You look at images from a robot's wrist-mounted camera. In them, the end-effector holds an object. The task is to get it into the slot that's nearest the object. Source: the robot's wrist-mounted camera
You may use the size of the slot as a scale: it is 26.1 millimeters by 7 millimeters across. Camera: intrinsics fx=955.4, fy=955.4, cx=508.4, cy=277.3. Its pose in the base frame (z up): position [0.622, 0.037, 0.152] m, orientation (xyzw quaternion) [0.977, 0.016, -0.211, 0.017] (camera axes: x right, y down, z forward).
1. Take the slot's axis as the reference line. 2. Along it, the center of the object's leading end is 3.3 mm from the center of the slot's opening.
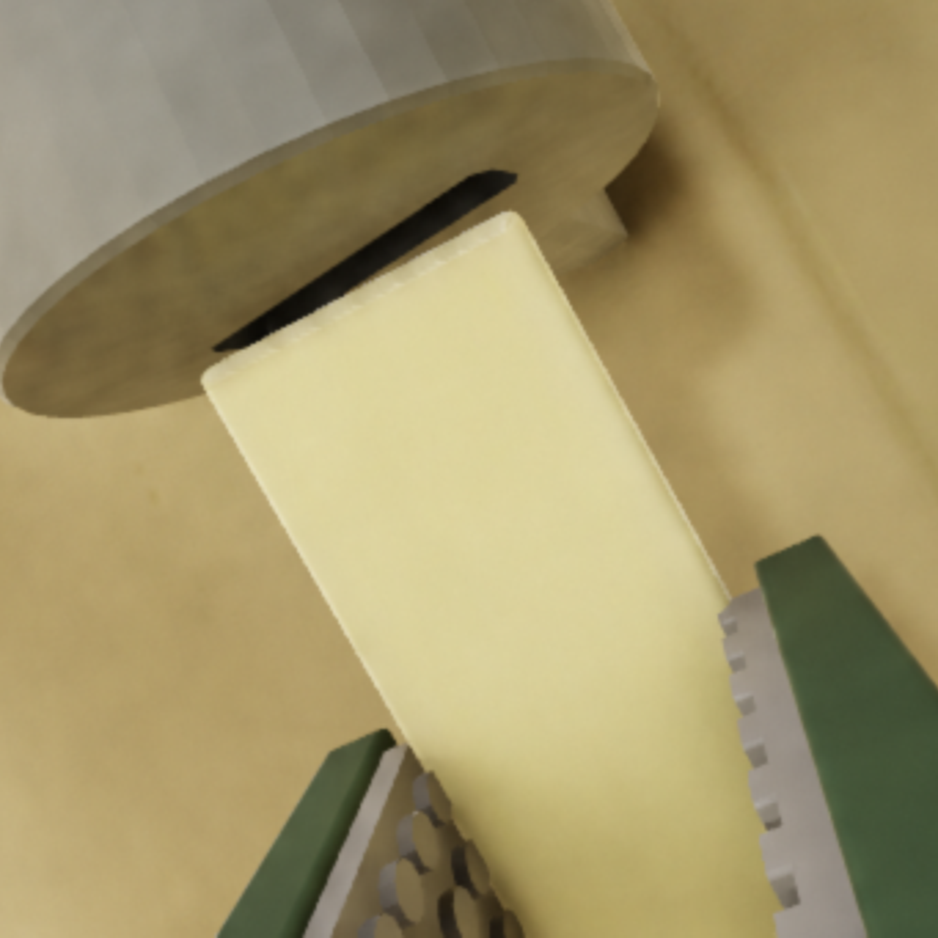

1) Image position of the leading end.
x=353, y=289
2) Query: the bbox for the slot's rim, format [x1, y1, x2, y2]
[201, 167, 526, 354]
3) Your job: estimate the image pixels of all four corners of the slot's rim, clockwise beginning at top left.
x=201, y=354, x=482, y=167, x=526, y=175, x=263, y=345
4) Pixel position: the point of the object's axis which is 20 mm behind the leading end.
x=507, y=565
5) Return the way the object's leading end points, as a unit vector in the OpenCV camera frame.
[-0.48, -0.88, -0.08]
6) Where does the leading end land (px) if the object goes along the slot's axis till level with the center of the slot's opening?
x=331, y=243
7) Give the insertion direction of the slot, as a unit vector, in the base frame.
[-0.51, 0.86, 0.00]
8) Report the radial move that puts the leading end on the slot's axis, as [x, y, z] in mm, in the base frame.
[-2.9, -1.7, -7.7]
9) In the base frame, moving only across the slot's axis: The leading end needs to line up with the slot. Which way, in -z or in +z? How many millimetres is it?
8 mm -z
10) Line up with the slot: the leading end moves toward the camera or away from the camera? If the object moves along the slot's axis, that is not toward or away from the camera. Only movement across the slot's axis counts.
away
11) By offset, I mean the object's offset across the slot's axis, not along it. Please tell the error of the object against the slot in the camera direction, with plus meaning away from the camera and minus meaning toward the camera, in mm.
-8 mm
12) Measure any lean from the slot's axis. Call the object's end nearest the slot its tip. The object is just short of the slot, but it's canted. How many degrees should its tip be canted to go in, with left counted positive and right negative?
-4°
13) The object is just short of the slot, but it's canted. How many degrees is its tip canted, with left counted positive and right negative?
+4°
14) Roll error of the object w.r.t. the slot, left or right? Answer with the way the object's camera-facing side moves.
right
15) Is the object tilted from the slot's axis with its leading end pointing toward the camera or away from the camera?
toward
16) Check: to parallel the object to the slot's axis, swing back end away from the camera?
no
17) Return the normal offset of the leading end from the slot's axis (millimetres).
8
